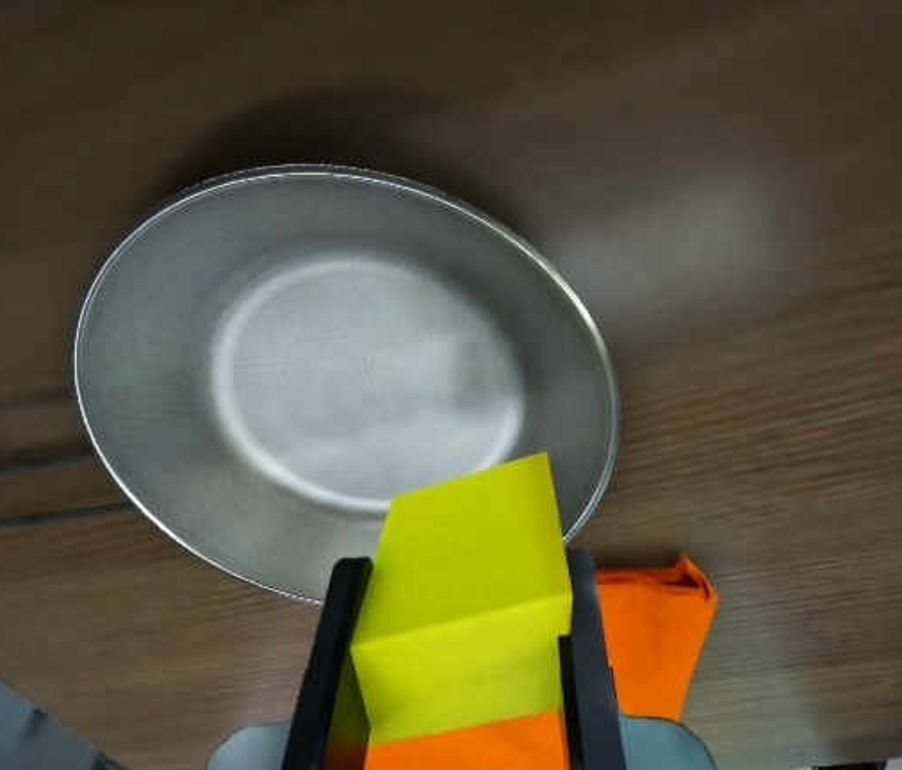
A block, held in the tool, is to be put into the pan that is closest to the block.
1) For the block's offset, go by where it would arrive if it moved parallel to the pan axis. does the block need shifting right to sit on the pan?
no
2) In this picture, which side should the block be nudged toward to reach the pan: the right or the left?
It should be nudged toward the left.
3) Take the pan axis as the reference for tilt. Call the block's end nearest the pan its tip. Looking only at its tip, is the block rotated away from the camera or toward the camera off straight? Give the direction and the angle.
Away from the camera, 6°
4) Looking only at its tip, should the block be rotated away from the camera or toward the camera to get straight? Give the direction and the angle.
Toward the camera, 6°
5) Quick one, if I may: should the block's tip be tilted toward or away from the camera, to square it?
Toward
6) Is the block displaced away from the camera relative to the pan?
Yes
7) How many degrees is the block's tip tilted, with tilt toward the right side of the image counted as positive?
3°
